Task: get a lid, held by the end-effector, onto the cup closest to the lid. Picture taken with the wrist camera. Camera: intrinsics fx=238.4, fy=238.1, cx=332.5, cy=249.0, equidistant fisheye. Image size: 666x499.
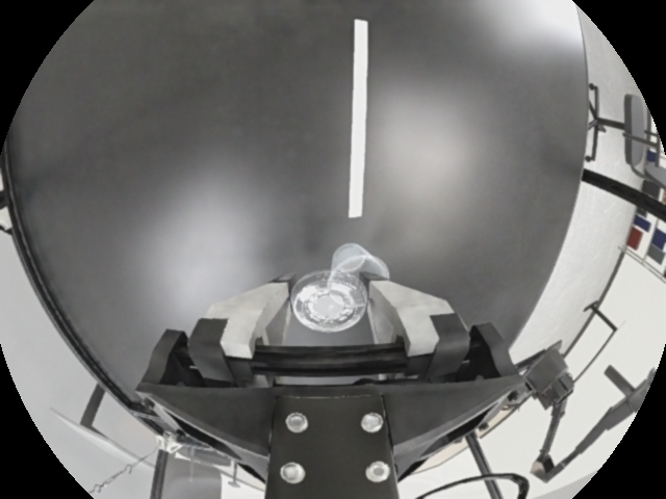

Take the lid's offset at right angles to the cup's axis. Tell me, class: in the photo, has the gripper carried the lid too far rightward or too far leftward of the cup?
It has carried it too far leftward.
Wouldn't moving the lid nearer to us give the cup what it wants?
No
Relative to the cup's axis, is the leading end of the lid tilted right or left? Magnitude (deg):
right, 7 deg
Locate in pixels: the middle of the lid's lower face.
(329, 300)
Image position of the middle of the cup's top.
(359, 283)
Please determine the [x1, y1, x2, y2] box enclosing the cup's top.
[327, 255, 389, 307]
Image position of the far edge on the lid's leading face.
(338, 325)
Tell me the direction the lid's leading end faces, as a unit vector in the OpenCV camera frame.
[-0.02, -0.51, 0.86]
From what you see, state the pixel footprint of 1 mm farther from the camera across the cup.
1.2
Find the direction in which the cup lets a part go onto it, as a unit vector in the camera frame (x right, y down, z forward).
[-0.13, -0.46, 0.88]
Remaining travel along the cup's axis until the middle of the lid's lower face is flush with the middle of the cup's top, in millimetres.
15.3 mm
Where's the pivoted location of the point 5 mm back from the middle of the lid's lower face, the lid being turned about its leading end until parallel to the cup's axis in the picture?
(330, 305)
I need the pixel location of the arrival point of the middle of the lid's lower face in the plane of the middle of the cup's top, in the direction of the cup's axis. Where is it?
(326, 286)
